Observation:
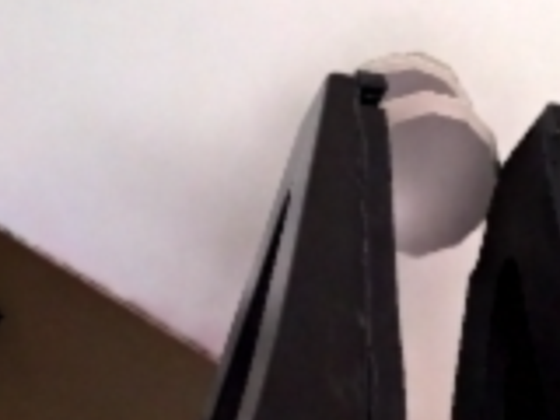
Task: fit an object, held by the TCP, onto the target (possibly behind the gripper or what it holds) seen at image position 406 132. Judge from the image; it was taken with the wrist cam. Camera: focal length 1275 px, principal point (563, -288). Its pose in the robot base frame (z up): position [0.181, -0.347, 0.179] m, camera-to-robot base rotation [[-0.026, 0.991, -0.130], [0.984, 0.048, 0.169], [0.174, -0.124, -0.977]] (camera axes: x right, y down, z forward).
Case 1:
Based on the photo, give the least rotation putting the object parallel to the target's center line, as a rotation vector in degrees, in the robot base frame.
[7, -9, 0]
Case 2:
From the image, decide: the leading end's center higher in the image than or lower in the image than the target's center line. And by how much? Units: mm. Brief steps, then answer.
Leading end at (417, 166), target at (406, 132)
Gap along the axis ≈ 18.4 mm
Pushed straight on, it lands at (407, 131)
Its miss has a component of 1.1 px toward the top of the picture
Scale that way ≈ 8.88 px/mm
Offset = 1.1 / 8.88 = 0.1 mm
=> 0.1 mm higher
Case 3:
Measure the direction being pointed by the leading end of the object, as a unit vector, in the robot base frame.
[-0.16, -0.12, -0.98]
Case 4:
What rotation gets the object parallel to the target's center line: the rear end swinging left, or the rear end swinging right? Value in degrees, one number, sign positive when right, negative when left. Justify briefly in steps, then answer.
Leading end at (417, 166)
10 mm back along its center line: (436, 207)
If it were straight, that would be at (424, 190)
The difference has a component of 12.7 px right
At about 10.6 px/mm, that's 12.7 / 10.6 = 1.2 mm
Its rear end leans asin(1.2 / 10) = 7° that way, so its leading end points left
=> -7
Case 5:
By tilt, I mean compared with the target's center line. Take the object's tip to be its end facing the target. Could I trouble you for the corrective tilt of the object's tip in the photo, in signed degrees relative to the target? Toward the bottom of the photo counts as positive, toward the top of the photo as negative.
+10°
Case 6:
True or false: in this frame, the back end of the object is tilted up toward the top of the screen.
False
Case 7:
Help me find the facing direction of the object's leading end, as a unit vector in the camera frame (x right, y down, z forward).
[-0.29, -0.05, 0.96]
